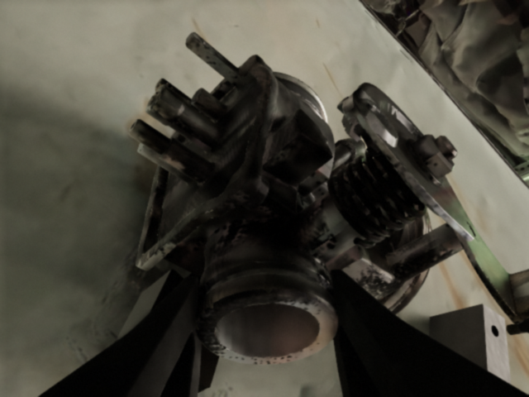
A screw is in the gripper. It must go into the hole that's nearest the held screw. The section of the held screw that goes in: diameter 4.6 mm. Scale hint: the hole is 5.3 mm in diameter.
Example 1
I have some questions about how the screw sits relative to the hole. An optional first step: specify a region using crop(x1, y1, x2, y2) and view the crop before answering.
crop(429, 280, 529, 380)
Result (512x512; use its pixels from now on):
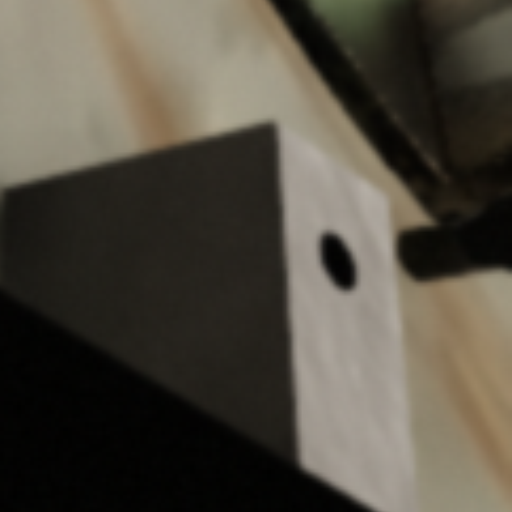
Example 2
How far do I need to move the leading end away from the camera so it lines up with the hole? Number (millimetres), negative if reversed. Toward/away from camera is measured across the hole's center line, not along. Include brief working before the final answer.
Leading end at (409, 256), hole at (338, 261)
Gap along the axis ≈ 7.5 mm
Pushed straight in, it lands at (331, 271)
Its miss has a component of 9.5 px toward the camera
Scale that way ≈ 5.81 px/mm
Offset = 9.5 / 5.81 = 1.6 mm
So: 1.6
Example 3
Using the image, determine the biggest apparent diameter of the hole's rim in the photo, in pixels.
63 px
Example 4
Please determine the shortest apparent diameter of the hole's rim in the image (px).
30 px
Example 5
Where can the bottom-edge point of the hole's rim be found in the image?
(349, 291)
